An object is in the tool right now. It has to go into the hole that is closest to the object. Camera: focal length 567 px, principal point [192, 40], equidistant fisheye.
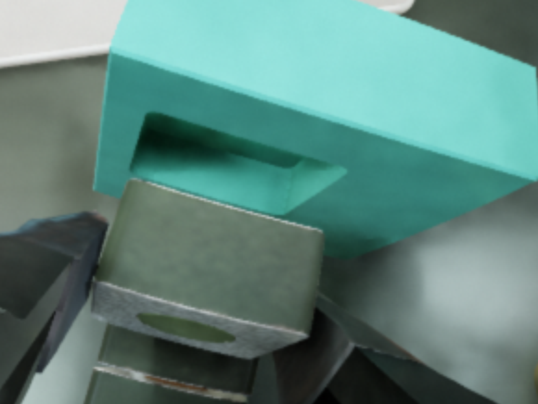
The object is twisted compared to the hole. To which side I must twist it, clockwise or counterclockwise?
Clockwise

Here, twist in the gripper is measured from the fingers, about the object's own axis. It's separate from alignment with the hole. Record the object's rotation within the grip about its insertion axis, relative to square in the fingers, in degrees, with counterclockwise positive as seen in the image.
+5°

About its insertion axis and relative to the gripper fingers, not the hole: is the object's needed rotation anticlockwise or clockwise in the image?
clockwise

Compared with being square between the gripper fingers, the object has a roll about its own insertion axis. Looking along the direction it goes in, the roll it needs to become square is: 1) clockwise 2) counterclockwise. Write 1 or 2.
1

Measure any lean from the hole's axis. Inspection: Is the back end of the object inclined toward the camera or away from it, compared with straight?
The back end is inclined 7° toward the camera.

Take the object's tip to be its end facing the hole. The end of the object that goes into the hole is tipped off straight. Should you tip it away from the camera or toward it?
toward

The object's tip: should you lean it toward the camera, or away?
toward
